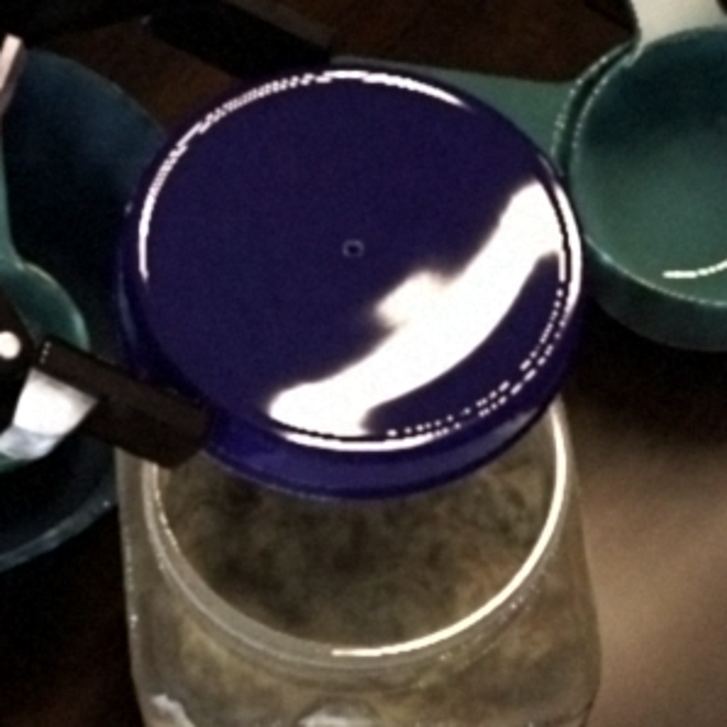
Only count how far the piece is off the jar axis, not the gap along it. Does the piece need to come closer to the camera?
Yes.
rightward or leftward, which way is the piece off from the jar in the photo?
leftward
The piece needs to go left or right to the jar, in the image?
Right
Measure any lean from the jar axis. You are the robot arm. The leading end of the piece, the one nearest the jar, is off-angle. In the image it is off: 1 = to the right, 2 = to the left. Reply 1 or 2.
2
